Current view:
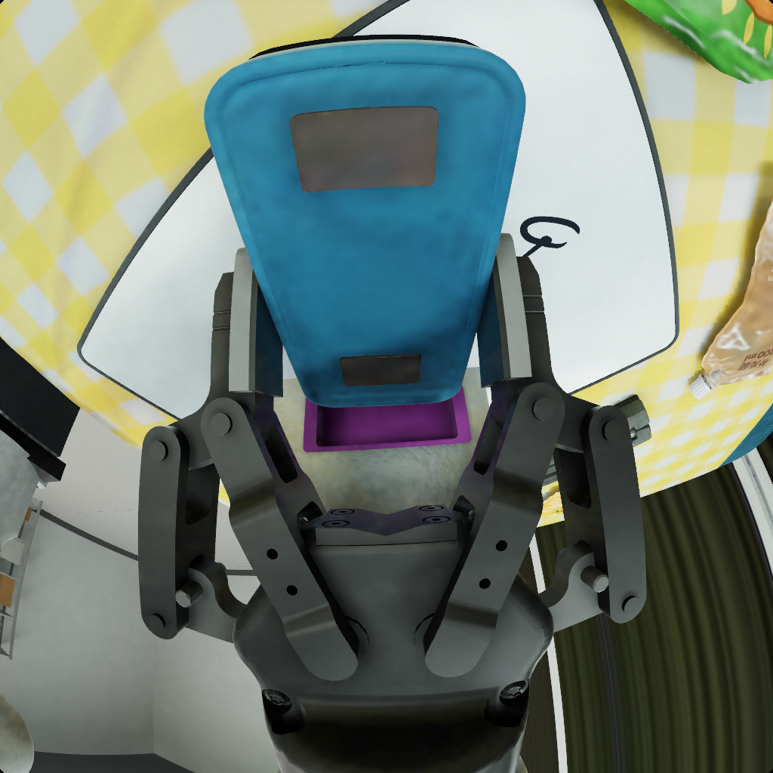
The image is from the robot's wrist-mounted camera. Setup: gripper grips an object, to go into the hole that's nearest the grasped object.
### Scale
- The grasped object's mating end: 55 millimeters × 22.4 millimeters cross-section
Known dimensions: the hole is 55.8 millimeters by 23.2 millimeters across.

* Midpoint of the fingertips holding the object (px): [374, 259]
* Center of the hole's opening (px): [385, 415]
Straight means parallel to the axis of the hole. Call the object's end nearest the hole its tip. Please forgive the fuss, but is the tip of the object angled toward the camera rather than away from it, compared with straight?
Yes
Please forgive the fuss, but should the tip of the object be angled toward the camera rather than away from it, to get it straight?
No
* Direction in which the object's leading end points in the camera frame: [0.03, 0.51, 0.86]
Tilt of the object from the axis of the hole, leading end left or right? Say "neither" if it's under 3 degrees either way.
neither
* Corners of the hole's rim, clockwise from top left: [317, 393], [450, 385], [458, 438], [316, 446]
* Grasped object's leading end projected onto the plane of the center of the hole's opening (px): [383, 395]
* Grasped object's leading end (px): [382, 381]
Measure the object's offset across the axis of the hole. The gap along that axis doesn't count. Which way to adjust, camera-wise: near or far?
Near.
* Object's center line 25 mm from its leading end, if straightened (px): [379, 344]
